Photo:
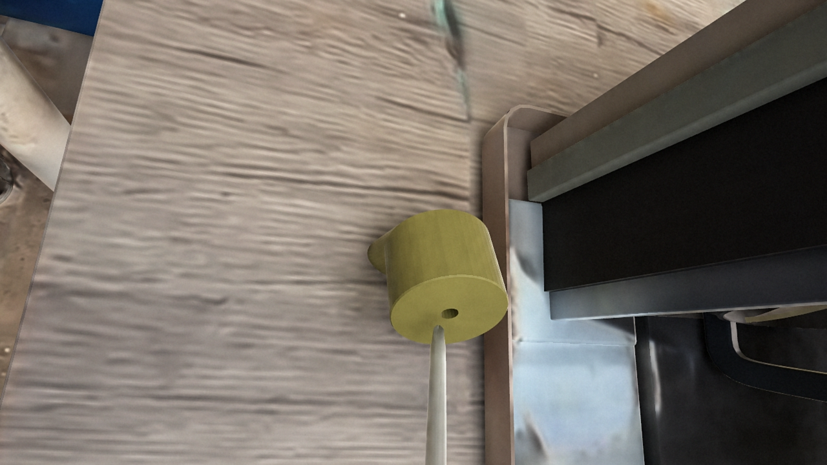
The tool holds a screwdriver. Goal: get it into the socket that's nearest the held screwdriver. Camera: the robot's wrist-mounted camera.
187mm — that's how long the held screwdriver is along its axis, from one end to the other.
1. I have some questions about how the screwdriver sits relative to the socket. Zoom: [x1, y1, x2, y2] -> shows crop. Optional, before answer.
[360, 280, 480, 400]
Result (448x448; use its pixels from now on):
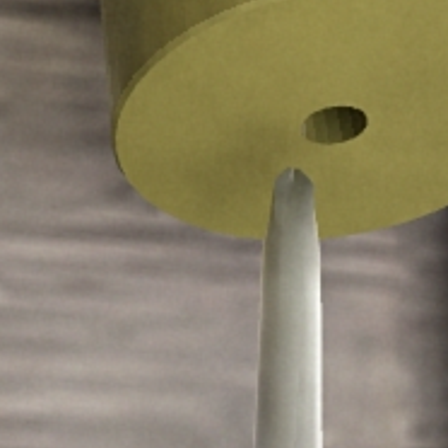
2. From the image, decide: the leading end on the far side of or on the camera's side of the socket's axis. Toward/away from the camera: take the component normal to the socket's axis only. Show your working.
Leading end at (292, 172), socket at (334, 125)
Gap along the axis ≈ 3.4 mm
Pushed straight in, it lands at (287, 140)
Its miss has a component of 7.3 px away from the camera
Scale that way ≈ 5.96 px/mm
Offset = 7.3 / 5.96 = 1.2 mm
Answer: far side
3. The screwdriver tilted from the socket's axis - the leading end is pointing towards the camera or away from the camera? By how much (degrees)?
25° away
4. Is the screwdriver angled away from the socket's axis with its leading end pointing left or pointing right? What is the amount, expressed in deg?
5° right
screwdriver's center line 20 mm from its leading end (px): (290, 313)
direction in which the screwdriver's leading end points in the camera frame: [0.06, -0.38, 0.92]
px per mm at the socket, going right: 10.9
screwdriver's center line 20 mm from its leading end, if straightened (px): (326, 379)
